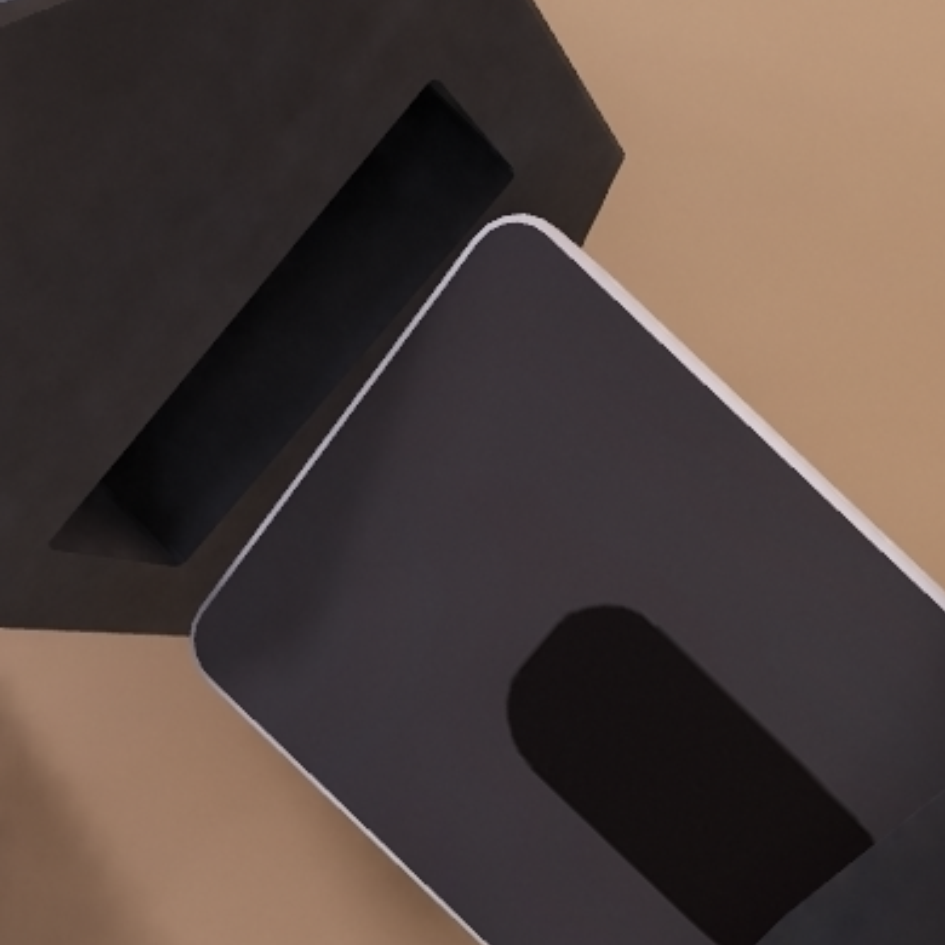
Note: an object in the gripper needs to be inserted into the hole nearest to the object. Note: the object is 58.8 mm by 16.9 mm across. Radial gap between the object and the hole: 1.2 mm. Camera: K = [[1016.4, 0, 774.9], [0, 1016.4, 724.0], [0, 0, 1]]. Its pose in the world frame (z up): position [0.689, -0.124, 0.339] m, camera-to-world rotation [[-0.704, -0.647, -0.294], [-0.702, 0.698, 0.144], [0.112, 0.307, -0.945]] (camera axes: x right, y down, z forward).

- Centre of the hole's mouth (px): x=291, y=352
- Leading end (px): x=372, y=440
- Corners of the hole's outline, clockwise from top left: x=434, y=74, x=517, y=173, x=180, y=567, x=43, y=548
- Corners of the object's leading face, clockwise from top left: x=495, y=200, x=562, y=254, x=278, y=624, x=175, y=633
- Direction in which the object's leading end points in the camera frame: [-0.73, -0.69, 0.01]
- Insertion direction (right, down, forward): [-0.70, -0.71, 0.07]
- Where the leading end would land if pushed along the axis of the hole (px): x=291, y=355
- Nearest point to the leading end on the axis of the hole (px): x=373, y=437
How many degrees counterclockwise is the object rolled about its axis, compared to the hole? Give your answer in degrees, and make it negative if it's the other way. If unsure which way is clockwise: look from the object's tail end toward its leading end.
+5
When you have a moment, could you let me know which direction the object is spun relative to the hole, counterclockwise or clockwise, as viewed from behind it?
Counterclockwise
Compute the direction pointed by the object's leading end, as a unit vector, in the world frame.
[0.95, 0.03, -0.30]
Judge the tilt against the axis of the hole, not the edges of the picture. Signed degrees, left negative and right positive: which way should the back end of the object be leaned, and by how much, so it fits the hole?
-2°
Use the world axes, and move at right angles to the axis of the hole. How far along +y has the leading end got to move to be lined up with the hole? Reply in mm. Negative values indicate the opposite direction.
-0.3
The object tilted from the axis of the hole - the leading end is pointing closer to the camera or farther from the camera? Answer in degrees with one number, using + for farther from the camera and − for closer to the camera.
-3
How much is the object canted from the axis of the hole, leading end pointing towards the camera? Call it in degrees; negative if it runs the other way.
+3
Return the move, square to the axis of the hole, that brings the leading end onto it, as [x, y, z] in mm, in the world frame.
[0.1, -0.3, 0.3]
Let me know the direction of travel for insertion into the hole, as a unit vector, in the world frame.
[0.93, 0.00, -0.36]
